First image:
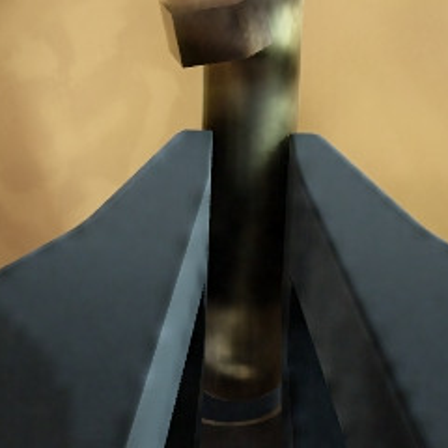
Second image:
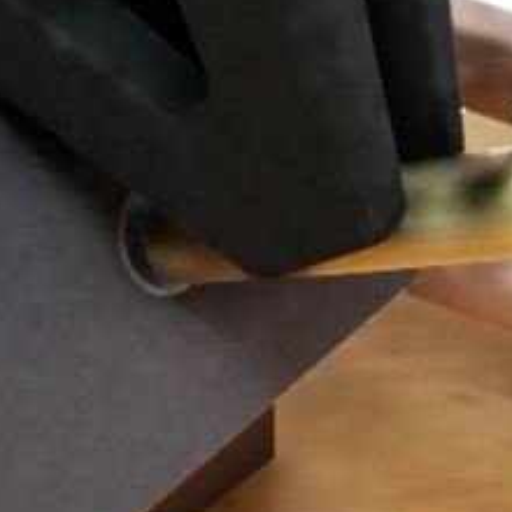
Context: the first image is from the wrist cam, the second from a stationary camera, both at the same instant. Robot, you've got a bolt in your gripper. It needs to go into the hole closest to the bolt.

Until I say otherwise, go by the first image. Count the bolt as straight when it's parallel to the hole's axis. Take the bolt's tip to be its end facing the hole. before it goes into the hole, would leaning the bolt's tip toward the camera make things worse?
yes
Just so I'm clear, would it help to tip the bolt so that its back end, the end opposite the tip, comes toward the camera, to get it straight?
Yes
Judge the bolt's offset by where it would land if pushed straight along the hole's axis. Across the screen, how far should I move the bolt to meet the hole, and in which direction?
0.7 mm to the left
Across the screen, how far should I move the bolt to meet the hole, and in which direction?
0.7 mm to the left
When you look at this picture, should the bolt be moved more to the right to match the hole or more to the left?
left
